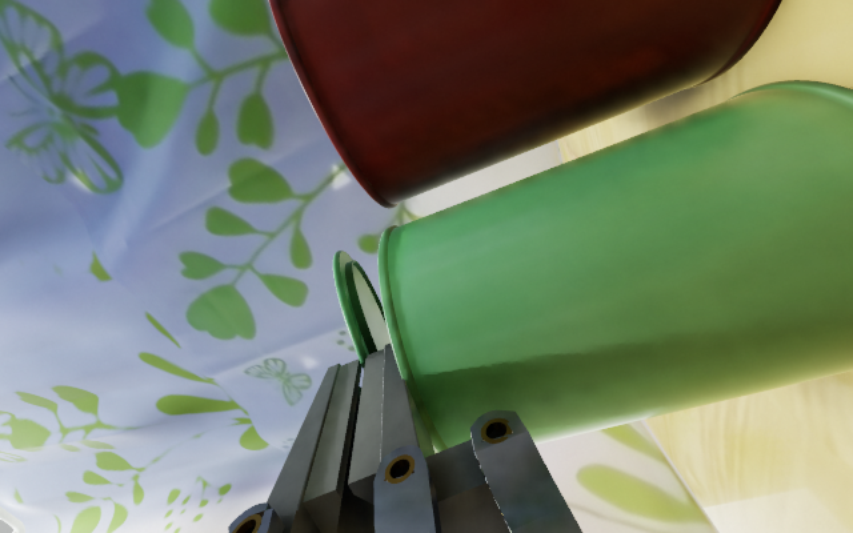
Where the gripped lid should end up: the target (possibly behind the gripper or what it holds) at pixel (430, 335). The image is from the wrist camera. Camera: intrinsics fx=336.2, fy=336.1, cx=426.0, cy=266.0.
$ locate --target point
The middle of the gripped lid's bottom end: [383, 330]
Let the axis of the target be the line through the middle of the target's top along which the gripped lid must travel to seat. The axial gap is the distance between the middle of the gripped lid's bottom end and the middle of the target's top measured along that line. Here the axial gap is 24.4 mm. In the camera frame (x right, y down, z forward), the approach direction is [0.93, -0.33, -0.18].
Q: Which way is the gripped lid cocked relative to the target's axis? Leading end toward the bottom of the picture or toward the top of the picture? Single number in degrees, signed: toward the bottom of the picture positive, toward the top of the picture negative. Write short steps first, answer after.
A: Leading end at [383, 330]
10 mm back along its center line: [364, 337]
If it were straight, that would be at [365, 335]
The difference has a component of 1.7 px toward the bottom of the picture
At about 2.03 px/mm, that's 1.7 / 2.03 = 0.8 mm
Its tail end leans asin(0.8 / 10) = 5° that way, so its leading end points toward the top of the picture
Answer: -5
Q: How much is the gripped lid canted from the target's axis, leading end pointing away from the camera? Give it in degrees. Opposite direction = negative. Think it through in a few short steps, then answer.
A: Leading end at [383, 330]
10 mm back along its center line: [364, 337]
If it were straight, that would be at [365, 335]
The difference has a component of 1.9 px nearer to the camera
At about 0.84 px/mm, that's 1.9 / 0.84 = 2.3 mm
Its tail end leans asin(2.3 / 10) = 13° that way, so its leading end points further from the camera
Answer: 13
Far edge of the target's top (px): [448, 327]
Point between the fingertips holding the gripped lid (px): [373, 383]
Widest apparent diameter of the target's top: 249 px
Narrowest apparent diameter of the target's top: 61 px
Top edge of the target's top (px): [396, 228]
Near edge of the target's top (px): [392, 353]
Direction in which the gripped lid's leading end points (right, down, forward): [0.92, -0.38, 0.06]
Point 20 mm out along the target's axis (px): [389, 348]
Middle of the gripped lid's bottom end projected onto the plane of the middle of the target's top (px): [429, 315]
